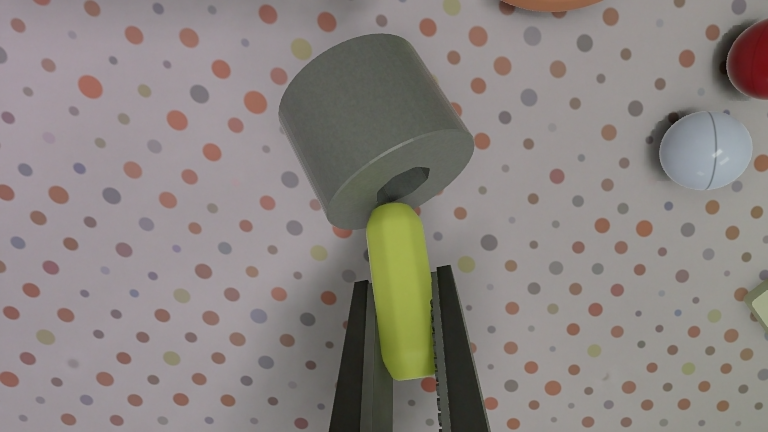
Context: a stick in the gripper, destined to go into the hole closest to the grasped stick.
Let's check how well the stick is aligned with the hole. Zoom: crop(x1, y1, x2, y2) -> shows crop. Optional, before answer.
crop(250, 52, 630, 432)
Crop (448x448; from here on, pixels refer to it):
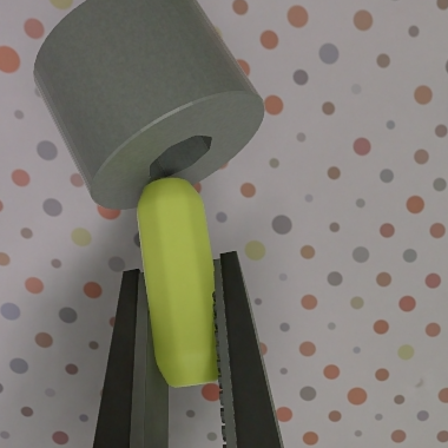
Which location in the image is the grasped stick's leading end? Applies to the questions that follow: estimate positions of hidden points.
(166, 184)
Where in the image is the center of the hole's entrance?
(180, 157)
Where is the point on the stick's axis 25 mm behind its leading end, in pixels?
(178, 272)
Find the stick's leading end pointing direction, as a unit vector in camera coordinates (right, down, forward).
[-0.13, -0.93, 0.34]
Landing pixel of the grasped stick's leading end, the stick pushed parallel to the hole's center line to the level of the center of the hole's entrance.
(161, 176)
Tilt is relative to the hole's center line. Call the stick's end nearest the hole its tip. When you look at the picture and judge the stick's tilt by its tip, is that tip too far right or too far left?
The tip is too far right.
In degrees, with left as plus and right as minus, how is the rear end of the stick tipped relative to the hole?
+19°
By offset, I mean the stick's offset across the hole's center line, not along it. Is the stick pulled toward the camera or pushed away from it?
pushed
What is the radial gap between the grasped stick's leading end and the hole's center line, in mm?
9
